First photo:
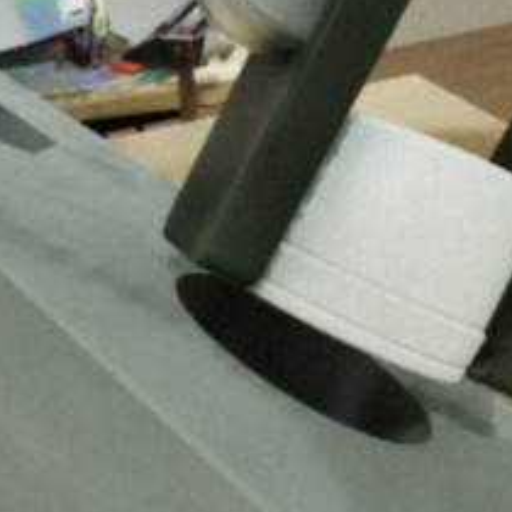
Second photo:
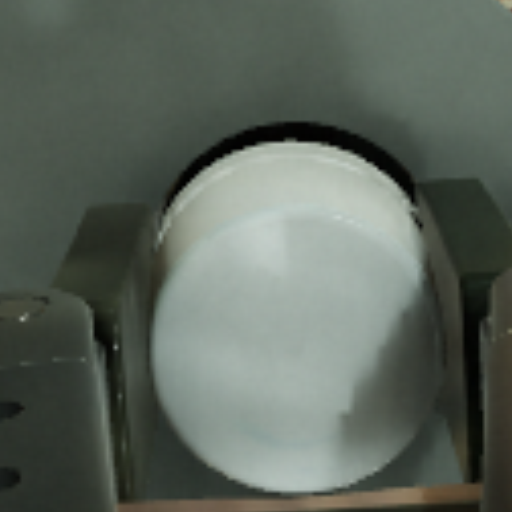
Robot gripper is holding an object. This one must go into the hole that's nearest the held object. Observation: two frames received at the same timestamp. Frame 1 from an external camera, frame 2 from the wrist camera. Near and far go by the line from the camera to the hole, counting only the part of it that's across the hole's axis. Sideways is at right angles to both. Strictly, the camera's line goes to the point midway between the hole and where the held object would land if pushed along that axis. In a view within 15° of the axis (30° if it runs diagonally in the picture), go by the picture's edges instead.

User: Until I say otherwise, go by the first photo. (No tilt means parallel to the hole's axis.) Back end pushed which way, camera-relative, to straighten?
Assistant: Toward the camera.
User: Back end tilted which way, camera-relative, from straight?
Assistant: Away from the camera.
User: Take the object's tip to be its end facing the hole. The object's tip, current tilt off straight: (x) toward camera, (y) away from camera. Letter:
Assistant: x
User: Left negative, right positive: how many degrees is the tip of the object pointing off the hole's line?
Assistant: 5°
